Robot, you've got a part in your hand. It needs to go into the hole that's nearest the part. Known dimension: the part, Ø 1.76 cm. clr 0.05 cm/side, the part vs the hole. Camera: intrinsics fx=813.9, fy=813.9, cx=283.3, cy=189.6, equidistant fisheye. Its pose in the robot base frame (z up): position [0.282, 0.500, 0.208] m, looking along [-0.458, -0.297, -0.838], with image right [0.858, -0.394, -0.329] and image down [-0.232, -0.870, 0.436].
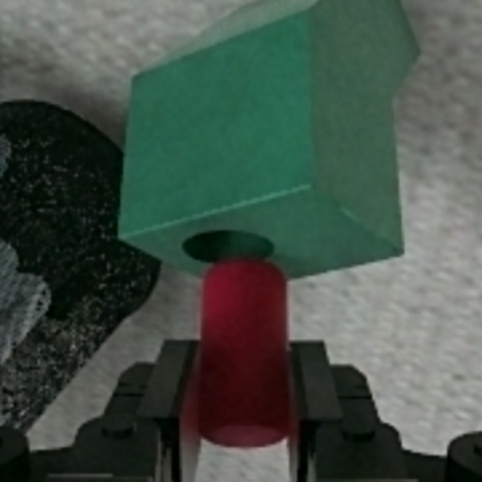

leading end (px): (244, 276)
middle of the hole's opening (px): (228, 248)
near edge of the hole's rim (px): (228, 230)
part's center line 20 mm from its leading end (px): (244, 365)
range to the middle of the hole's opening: 16.2 cm
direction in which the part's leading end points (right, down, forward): [-0.02, -0.81, 0.58]
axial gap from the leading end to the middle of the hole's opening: 3 mm
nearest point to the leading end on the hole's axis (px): (228, 262)
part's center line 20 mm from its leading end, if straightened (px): (244, 370)
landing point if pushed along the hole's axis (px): (244, 263)
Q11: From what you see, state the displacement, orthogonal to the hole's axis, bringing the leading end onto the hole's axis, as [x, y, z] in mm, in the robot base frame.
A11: [1.7, 6.4, 5.6]
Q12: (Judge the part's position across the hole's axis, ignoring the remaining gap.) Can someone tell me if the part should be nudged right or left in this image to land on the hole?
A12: It should be nudged left.
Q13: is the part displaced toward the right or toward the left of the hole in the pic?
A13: toward the right
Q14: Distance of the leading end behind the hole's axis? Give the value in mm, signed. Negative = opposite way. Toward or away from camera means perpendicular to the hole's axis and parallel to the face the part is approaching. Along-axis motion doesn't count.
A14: 8
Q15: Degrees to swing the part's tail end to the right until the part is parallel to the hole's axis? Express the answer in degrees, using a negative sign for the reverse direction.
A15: 0
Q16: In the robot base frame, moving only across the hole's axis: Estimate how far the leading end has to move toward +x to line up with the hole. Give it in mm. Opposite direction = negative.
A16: 2
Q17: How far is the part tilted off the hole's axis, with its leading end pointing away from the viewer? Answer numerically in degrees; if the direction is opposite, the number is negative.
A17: 10
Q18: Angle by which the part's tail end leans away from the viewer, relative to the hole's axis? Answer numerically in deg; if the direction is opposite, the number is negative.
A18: -10
